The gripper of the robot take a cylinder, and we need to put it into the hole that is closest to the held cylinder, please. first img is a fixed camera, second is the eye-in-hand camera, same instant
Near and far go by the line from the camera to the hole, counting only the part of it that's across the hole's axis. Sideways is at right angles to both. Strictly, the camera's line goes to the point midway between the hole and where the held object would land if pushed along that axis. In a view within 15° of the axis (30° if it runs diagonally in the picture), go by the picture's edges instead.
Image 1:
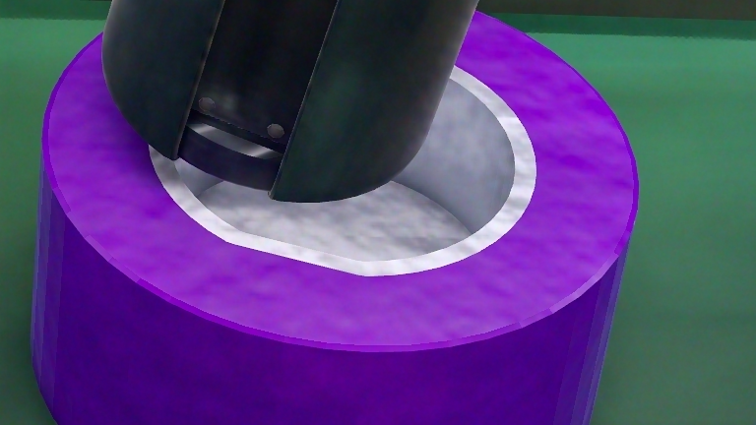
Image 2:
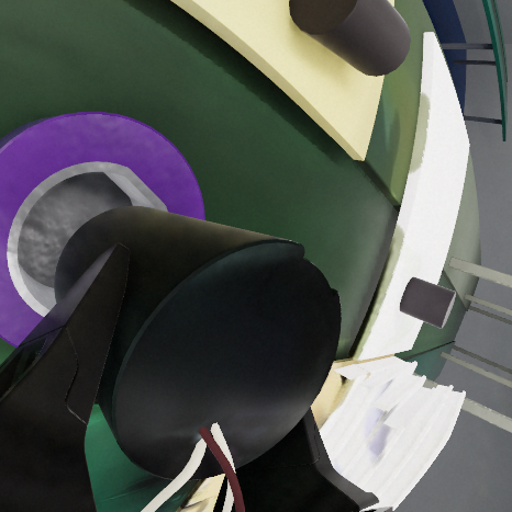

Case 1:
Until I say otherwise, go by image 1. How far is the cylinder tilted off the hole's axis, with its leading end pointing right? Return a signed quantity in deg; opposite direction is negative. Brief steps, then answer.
Leading end at [263, 88]
20 mm back along its center line: [285, 23]
If it were straight, that would be at [272, 17]
The difference has a component of 14.3 px right
At about 4.48 px/mm, that's 14.3 / 4.48 = 3.2 mm
Its rear end leans asin(3.2 / 20) = 9° that way, so its leading end points left
=> -9
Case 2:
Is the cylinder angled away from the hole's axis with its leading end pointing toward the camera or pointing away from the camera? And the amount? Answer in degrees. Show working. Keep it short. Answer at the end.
If it were straight, the cylinder would be seen about 53° from end-on
It's seen about 50° from end-on
Its rear end leans 53 - 50 = 3° toward the camera, so its leading end points away from the camera
=> 3° away
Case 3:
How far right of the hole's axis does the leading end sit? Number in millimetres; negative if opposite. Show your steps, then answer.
Leading end at [263, 88], hole at [343, 148]
Gap along the axis ≈ 10.2 mm
Pushed straight in, it lands at [259, 124]
Its miss has a component of 85.7 px left
Scale that way ≈ 4.37 px/mm
Offset = 85.7 / 4.37 = 19.6 mm
=> -19.6
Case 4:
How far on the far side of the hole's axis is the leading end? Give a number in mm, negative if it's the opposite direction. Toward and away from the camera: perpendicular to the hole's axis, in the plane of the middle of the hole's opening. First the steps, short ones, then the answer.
Image 1: leading end at [263, 88], hole at [343, 148]
Image 2: leading end at [128, 280], hole at [95, 250]
Let g be the gap along the axis, d the offset away from image 1's camera, and s the offset to the right in image 1
s ≈ -19.6 mm
In image 1 it looks 10.9 mm out along the axis: 0.79 g + 0.61 d + 0.01 s = 10.9
In image 2 it looks -0.5 mm across the axis (down is positive): 0.96 d + 0.27 s = -0.5
Solving: g = 10.2 mm, d = 5.0 mm
=> +5.0
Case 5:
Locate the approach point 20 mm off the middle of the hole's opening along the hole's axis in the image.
[352, 78]
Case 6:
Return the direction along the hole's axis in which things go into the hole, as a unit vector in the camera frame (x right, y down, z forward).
[-0.12, 0.77, 0.63]
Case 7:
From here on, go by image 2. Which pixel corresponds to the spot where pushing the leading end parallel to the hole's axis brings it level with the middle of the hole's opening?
[120, 272]
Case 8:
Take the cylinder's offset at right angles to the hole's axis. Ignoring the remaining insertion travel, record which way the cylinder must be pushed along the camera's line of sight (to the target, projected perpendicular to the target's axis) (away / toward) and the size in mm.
Toward, 20.3 mm
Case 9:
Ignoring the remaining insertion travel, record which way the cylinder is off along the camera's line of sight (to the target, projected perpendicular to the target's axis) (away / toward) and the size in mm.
Away, 20.3 mm
